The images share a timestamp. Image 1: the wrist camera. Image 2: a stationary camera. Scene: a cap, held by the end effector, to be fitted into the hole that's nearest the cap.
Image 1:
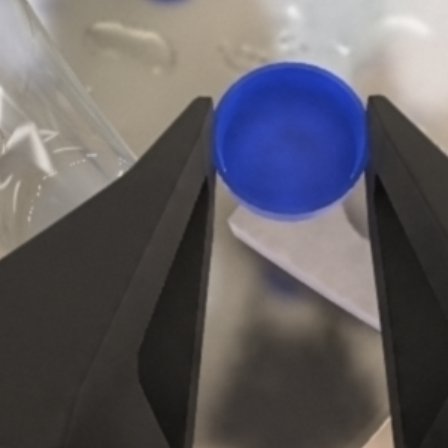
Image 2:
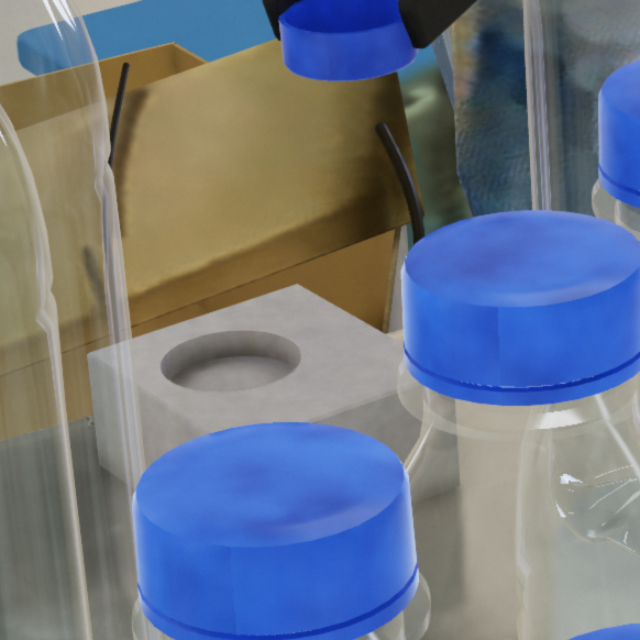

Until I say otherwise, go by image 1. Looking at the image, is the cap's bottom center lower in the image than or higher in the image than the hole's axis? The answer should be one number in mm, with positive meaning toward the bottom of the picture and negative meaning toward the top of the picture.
6.2

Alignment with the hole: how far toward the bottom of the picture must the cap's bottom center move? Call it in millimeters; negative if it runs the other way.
-6.2

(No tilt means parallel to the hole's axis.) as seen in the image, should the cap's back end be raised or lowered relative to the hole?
it should be raised.

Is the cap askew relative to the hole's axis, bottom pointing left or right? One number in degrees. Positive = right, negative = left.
-1.0
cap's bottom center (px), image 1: (289, 151)
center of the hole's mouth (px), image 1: (393, 196)
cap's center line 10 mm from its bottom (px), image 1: (290, 136)
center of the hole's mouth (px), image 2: (230, 360)
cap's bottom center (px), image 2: (351, 61)
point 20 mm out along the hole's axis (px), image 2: (223, 280)
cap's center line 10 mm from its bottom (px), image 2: (347, 16)
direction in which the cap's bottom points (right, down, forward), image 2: [0.08, 0.91, 0.41]
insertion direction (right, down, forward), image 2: [0.07, 0.89, 0.44]
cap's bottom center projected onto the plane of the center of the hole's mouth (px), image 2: (372, 362)
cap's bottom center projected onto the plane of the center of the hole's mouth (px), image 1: (290, 220)
